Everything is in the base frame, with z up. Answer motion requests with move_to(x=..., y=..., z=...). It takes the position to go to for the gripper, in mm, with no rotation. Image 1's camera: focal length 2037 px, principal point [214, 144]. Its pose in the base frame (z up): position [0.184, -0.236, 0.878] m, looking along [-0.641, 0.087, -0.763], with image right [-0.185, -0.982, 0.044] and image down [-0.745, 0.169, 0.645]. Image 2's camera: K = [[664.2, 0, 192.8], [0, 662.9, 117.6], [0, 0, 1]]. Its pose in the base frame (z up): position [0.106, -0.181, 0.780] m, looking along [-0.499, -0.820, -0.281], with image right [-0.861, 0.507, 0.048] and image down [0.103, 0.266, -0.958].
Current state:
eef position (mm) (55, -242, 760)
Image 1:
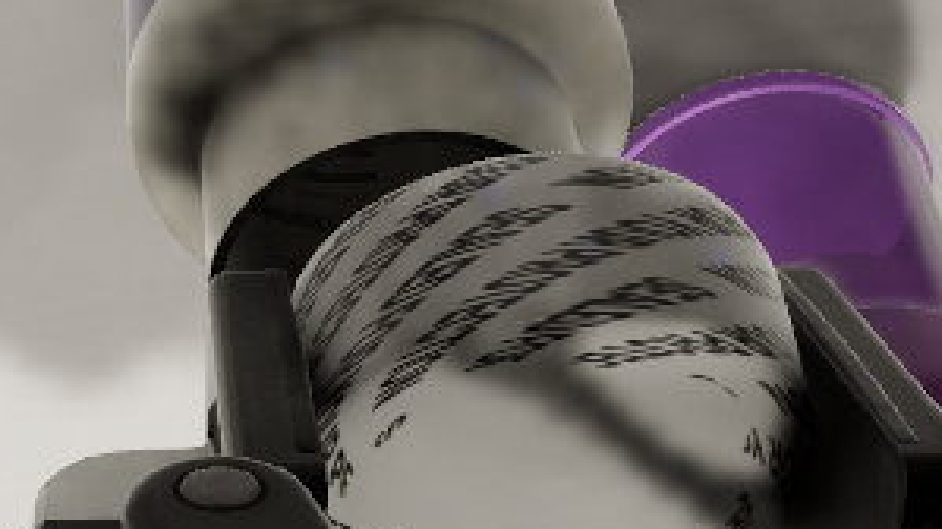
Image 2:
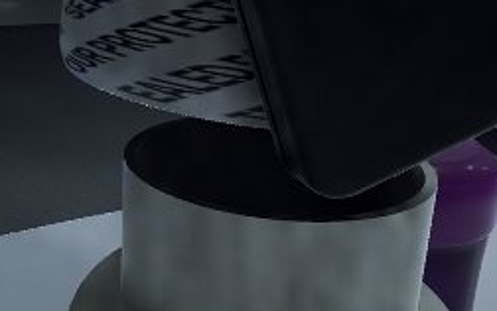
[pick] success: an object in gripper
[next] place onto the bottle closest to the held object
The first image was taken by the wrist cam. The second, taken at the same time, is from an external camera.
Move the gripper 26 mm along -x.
move_to(x=29, y=-242, z=760)
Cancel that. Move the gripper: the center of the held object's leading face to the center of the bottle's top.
move_to(x=54, y=-233, z=754)
